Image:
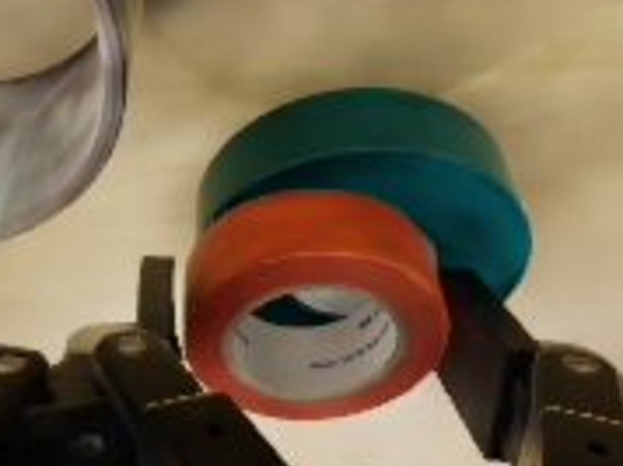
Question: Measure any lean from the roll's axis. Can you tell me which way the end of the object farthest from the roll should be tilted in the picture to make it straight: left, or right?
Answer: Left
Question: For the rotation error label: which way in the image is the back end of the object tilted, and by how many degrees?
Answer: Right, 2.8°
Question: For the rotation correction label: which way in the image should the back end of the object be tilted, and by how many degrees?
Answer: Left, 2.8°
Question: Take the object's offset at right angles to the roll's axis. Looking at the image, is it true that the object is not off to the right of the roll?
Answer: Yes
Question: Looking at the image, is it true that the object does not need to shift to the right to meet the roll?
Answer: No
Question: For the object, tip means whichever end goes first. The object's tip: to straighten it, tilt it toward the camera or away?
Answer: Toward, by 4.2°.
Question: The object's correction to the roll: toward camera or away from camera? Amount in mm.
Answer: Away from camera, 4.8 mm.
